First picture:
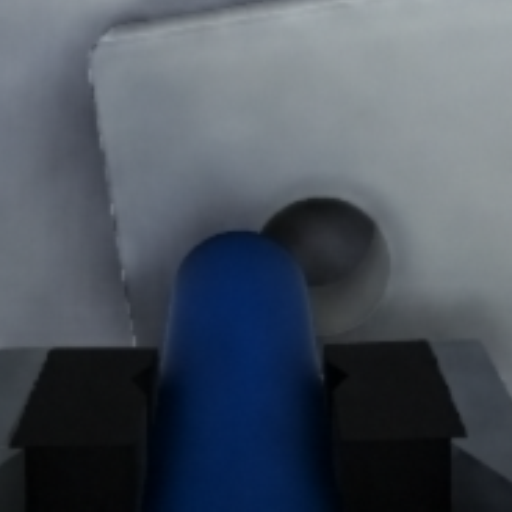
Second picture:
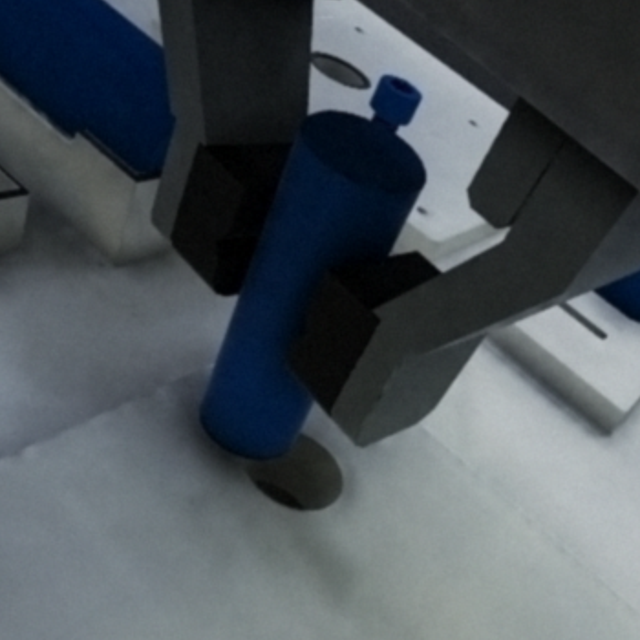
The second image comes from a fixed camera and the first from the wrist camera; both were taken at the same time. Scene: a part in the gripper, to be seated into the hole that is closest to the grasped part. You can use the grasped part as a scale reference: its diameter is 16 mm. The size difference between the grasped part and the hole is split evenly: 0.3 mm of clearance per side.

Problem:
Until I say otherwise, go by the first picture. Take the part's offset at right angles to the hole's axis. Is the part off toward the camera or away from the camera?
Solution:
away from the camera
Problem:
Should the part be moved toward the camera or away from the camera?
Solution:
toward the camera
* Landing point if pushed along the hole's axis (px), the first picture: (239, 288)
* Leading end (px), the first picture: (239, 293)
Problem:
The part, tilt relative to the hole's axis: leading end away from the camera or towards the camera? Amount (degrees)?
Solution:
Towards, 4°
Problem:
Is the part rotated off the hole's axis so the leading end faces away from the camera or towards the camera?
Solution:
Towards
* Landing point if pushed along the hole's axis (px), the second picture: (245, 428)
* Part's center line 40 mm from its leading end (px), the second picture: (339, 210)
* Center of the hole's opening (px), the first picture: (320, 266)
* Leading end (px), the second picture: (247, 422)
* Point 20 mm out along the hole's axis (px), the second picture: (345, 375)
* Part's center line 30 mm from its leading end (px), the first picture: (240, 475)
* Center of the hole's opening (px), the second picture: (293, 467)
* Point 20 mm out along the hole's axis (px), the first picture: (337, 352)
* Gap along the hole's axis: 1 mm
